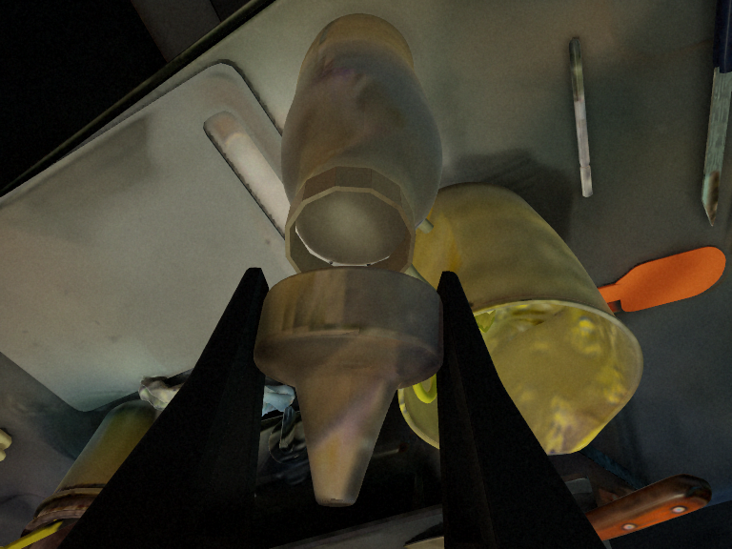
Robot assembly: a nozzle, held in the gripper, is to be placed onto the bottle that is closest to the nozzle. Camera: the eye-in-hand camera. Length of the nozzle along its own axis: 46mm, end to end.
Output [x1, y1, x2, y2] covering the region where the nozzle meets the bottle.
[120, 90, 560, 530]
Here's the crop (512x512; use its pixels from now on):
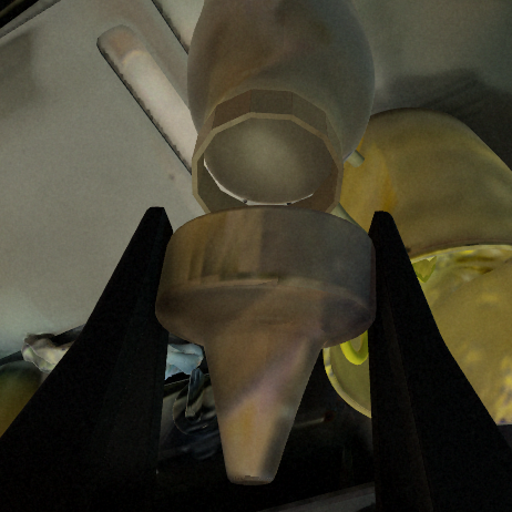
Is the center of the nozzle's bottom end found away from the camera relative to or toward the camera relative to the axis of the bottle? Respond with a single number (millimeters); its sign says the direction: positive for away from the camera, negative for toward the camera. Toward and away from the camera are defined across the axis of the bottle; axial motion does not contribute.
0
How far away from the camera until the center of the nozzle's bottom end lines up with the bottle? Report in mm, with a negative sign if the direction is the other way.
0
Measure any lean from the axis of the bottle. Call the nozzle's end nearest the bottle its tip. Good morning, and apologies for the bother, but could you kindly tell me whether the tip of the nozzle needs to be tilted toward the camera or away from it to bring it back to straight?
Away
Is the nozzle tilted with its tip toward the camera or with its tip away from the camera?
It's tilted 23° with its tip toward the camera.
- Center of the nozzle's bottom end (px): (271, 251)
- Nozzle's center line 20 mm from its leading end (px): (268, 340)
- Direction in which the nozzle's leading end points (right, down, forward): [0.01, -0.85, 0.52]
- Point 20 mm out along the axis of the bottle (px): (264, 228)
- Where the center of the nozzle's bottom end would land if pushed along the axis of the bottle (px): (273, 180)
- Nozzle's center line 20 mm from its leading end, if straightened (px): (268, 317)
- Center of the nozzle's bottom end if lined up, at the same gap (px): (263, 251)
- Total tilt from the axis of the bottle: 23°
